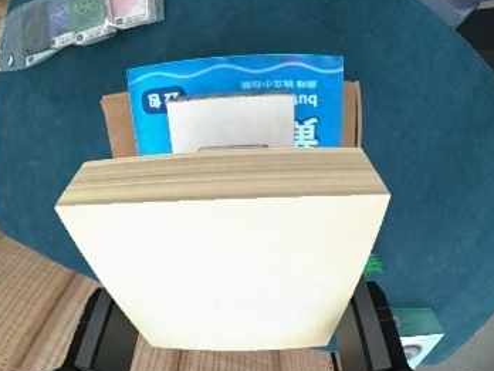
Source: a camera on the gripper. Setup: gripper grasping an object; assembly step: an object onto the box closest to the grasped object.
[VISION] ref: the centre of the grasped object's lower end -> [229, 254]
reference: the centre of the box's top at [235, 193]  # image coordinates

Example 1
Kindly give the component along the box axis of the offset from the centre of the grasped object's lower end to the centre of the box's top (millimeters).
75 mm
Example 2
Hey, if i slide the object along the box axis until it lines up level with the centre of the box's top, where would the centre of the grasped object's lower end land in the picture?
[237, 172]
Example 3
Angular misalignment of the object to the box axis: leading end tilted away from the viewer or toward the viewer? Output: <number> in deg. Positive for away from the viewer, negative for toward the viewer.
-13
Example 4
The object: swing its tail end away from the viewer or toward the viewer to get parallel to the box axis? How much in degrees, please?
toward, 13°
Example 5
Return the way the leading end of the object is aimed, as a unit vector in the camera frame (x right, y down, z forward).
[0.03, -0.65, 0.76]
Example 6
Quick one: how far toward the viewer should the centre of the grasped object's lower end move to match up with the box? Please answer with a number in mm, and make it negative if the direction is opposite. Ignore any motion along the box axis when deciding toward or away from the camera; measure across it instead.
-13
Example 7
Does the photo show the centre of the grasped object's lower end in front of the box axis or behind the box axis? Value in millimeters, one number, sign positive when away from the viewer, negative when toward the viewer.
-13
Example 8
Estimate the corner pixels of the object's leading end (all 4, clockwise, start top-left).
[84, 162], [361, 144], [321, 306], [158, 309]
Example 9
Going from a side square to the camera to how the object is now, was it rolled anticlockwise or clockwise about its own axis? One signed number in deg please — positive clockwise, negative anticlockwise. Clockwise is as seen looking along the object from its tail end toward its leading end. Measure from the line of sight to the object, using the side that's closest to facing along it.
-8
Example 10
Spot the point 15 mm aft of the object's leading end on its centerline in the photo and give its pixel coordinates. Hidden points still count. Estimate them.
[227, 294]
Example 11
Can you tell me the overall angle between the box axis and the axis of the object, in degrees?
14°
